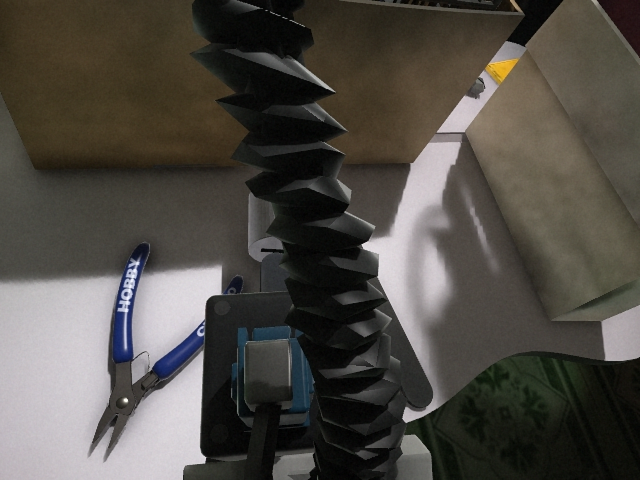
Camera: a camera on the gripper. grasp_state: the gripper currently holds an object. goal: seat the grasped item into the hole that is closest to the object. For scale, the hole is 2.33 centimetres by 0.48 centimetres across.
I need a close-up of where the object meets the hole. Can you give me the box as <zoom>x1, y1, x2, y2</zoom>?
<zoom>220, 220, 320, 320</zoom>
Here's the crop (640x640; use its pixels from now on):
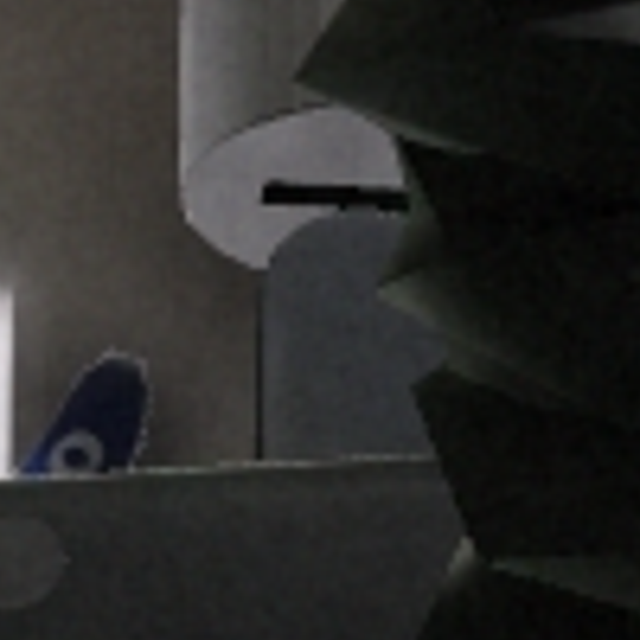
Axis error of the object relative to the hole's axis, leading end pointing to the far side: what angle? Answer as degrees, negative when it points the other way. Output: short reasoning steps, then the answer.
If it were straight, the object would be seen about 62° from end-on
It's seen about 54° from end-on
Its rear end leans 62 - 54 = 8° to the near side, so its leading end points to the far side
Answer: 8
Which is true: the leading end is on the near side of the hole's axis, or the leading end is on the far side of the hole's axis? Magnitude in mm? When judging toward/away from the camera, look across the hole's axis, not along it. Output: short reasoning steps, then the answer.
Leading end at (372, 218), hole at (377, 198)
Gap along the axis ≈ 8.0 mm
Pushed straight in, it lands at (369, 144)
Its miss has a component of 54.3 px to the near side
Scale that way ≈ 4.89 px/mm
Offset = 54.3 / 4.89 = 11.1 mm
Answer: near side, 11.1 mm
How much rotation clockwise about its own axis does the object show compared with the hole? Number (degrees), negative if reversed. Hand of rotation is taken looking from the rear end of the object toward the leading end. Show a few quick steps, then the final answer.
Across its leading end, its midline runs from (315, 212) to (428, 224)
Matched to the hole, that would run from (314, 213) to (429, 222)
So it's rolled about 3° clockwise
Answer: 3
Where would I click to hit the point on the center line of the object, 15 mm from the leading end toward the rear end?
(376, 350)
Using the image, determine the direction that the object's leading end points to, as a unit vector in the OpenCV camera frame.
[-0.08, -0.79, 0.61]
